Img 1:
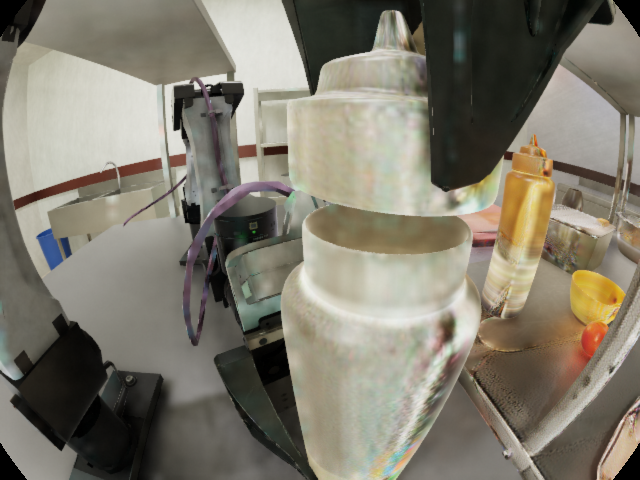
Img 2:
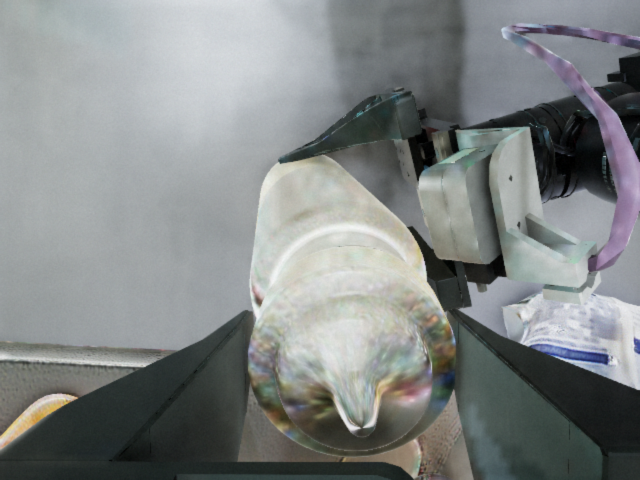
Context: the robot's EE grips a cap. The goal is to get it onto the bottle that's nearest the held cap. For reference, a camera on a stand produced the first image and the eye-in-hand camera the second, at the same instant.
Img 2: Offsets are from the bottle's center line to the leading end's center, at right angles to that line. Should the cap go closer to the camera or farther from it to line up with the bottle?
Farther
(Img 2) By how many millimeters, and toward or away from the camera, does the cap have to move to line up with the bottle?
0.8 mm away from the camera.
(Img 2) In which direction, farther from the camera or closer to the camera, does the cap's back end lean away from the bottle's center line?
Closer
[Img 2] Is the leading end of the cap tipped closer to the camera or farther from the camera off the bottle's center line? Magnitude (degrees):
4 degrees farther
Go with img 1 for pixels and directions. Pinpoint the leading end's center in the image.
(393, 174)
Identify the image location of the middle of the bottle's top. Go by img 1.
(388, 219)
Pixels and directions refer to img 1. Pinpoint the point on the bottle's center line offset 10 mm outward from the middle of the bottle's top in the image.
(389, 187)
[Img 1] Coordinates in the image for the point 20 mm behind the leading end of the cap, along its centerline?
(397, 104)
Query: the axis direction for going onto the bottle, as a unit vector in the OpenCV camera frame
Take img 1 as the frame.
[0.03, 0.93, 0.38]
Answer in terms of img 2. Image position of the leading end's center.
(349, 335)
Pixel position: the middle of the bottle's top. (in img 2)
(350, 315)
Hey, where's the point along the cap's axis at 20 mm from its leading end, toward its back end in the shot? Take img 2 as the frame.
(351, 367)
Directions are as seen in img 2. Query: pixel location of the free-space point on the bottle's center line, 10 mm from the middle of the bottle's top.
(355, 329)
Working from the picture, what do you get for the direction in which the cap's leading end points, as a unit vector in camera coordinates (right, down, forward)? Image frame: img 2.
[0.03, -0.25, 0.97]
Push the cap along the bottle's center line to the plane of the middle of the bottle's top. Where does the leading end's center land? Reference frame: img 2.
(343, 316)
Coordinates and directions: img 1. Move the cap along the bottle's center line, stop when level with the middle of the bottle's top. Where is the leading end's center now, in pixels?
(391, 221)
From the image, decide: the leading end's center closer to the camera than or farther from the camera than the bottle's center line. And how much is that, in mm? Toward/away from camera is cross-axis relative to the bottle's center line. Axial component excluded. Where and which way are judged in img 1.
2.0 mm closer
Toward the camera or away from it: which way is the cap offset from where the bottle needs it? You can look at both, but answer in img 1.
Toward
